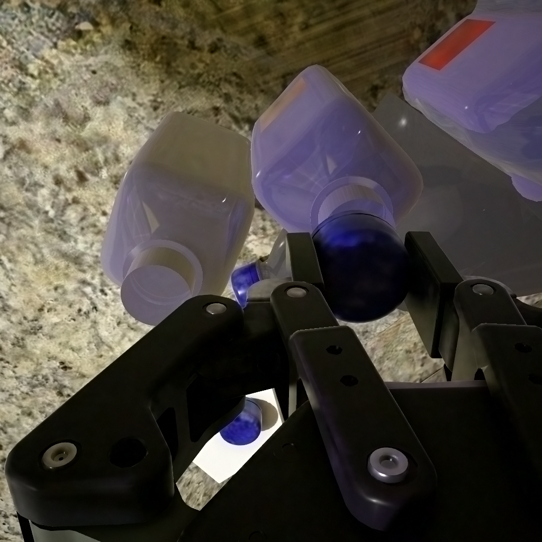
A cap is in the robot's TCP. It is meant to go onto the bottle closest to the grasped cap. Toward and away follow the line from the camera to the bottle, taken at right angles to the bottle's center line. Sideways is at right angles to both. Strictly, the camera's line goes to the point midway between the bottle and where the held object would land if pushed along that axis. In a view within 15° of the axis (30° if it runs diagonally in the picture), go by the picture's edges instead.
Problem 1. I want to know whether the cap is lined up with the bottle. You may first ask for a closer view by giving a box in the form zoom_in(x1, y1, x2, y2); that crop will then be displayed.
zoom_in(270, 180, 440, 350)
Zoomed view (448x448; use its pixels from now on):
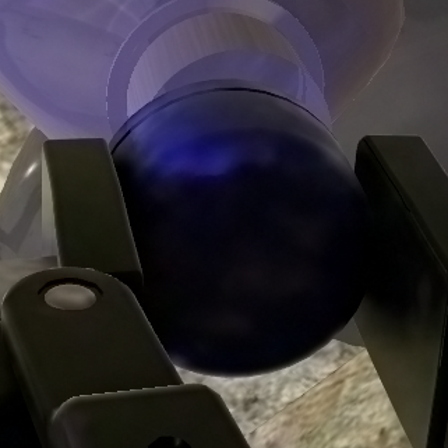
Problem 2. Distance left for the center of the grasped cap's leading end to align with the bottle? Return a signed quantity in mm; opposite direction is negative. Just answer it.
-4.7
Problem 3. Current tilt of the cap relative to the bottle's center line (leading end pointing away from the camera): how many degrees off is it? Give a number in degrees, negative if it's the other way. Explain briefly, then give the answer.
If it were straight, the cap would be seen about 27° from end-on
It's seen about 26° from end-on
Its tail end leans 27 - 26 = 1° toward the camera, so its leading end points away from the camera
So: +1
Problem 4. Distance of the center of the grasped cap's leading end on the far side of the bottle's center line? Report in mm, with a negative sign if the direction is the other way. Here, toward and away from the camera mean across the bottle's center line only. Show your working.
Leading end at (218, 199), bottle at (235, 141)
Gap along the axis ≈ 22.1 mm
Pushed straight on, it lands at (191, 129)
Its miss has a component of 28.5 px toward the camera
Scale that way ≈ 6.79 px/mm
Offset = 28.5 / 6.79 = 4.2 mm
So: -4.2
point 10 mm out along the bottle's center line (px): (248, 172)
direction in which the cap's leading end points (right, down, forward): [-0.02, -0.43, 0.90]
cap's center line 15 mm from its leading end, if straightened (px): (240, 256)
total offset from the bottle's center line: 6.3 mm
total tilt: 1°
